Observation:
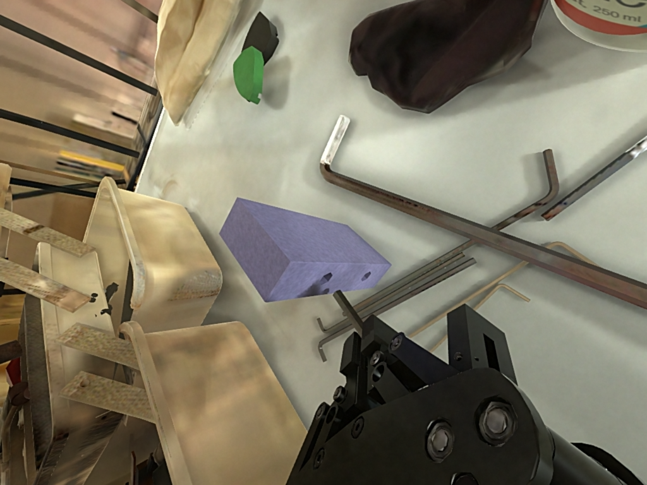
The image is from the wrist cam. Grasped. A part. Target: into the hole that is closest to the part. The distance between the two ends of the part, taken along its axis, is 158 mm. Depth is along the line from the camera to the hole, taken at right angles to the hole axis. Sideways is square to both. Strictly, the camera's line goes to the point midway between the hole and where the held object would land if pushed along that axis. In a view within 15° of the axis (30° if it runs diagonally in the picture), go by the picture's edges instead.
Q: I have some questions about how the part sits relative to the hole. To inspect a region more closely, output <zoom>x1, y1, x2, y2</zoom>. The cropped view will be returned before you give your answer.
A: <zoom>270, 240, 370, 340</zoom>
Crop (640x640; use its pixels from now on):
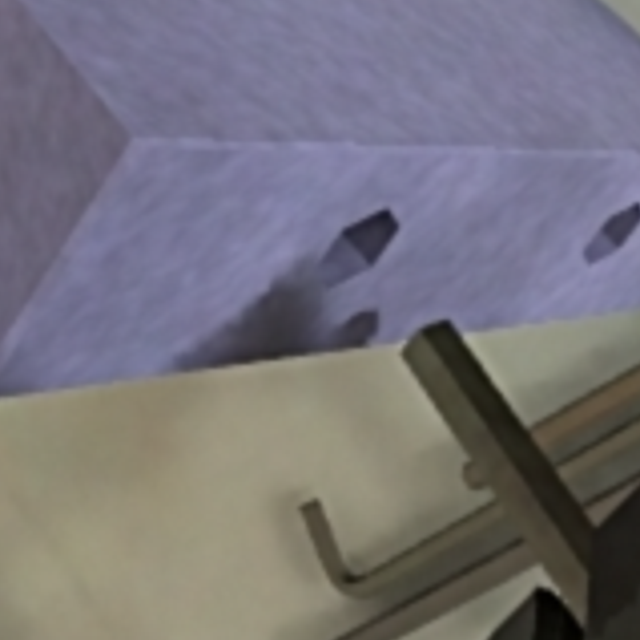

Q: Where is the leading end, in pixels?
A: x=425, y=338

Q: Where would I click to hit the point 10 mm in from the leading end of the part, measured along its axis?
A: x=499, y=445

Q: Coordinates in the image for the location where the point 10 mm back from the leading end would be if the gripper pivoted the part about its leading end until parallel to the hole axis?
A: x=513, y=438

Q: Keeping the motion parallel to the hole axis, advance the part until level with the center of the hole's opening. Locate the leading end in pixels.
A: x=373, y=278

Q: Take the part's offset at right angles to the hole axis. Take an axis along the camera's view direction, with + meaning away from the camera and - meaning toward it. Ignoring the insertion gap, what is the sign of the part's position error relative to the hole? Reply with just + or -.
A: +

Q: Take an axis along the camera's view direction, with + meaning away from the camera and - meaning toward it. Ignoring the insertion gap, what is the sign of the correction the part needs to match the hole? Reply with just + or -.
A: -

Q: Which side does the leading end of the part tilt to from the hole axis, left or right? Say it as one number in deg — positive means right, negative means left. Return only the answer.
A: 6.3

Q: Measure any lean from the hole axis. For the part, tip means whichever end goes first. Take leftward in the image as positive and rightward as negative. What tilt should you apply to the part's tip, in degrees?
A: 6.3°
